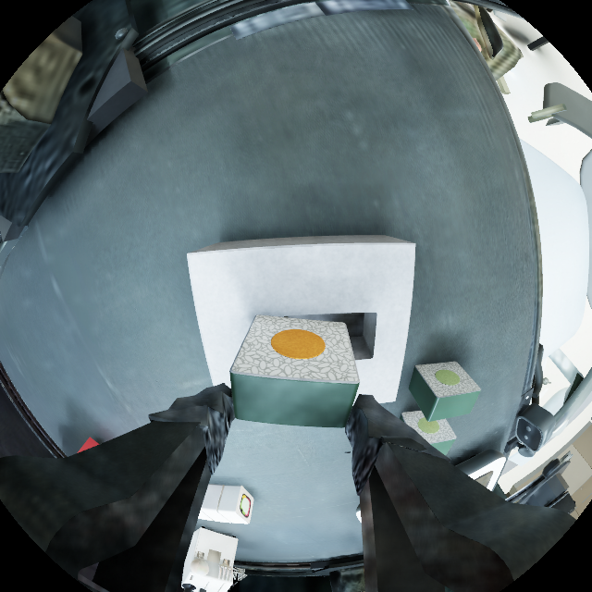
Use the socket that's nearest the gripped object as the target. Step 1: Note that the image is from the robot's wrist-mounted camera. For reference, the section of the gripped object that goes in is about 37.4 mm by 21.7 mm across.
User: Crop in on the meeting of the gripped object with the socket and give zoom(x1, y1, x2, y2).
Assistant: zoom(190, 230, 460, 500)
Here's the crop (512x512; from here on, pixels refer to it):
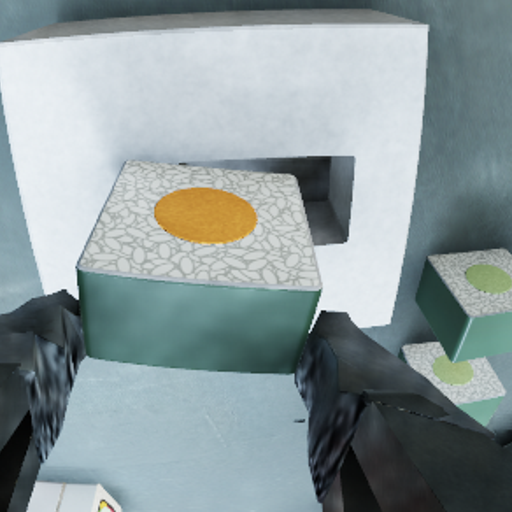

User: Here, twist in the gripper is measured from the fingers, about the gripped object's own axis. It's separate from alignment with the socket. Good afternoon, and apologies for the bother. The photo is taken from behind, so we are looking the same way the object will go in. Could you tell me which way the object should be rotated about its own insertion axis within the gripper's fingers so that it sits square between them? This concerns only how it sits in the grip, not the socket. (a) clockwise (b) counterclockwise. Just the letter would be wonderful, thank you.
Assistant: a

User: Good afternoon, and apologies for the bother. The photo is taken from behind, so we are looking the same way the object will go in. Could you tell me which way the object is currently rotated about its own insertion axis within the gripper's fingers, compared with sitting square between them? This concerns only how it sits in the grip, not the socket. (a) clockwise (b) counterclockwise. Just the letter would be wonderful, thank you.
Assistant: b

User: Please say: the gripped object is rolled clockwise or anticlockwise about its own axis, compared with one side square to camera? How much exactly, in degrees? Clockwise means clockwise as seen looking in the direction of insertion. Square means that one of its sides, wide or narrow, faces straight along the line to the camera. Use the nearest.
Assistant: Clockwise, 1°

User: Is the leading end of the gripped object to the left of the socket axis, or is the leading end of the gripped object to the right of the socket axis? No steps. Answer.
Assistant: Left

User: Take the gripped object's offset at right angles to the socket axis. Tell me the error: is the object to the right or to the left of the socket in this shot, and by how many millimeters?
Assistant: To the left, 13.8 millimeters

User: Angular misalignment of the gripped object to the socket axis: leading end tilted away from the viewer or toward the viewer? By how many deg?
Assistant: Toward, 4°

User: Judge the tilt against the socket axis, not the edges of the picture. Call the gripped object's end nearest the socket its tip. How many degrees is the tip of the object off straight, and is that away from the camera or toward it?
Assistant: 4°, toward the camera

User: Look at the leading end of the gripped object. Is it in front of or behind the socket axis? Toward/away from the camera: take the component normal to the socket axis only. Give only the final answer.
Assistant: In front

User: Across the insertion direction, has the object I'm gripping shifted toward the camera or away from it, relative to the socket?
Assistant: It has shifted toward the camera.

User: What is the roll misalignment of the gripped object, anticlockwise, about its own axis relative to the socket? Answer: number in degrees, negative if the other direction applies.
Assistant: -7

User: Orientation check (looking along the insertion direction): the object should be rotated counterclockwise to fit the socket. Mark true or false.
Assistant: True

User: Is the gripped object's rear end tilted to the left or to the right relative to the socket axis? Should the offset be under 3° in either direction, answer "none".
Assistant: none
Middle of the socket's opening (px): [268, 206]
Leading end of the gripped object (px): [206, 207]
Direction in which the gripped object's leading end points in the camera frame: [0.05, -0.37, 0.93]
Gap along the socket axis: 1.1 mm
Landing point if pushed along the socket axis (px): [206, 205]
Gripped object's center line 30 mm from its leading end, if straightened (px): [203, 290]
